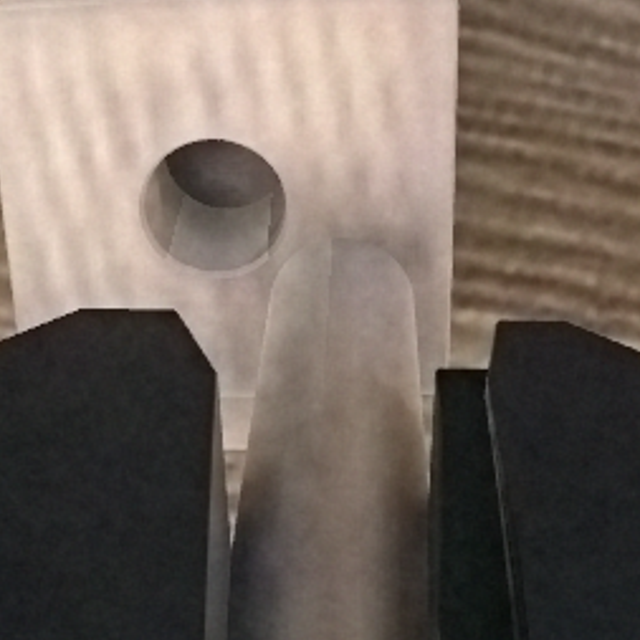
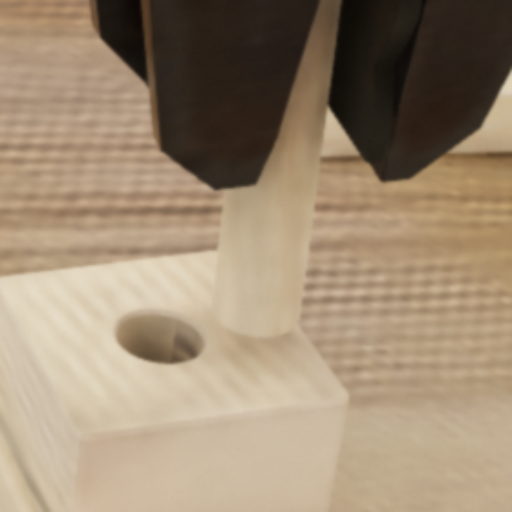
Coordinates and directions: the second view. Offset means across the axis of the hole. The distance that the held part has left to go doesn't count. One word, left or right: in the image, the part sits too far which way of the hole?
right

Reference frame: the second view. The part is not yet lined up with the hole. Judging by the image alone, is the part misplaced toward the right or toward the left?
Toward the right

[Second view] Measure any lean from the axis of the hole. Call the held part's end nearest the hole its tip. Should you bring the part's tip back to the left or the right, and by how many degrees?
The left, 2°

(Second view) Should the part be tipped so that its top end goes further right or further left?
right

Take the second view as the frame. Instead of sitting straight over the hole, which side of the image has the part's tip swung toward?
Right
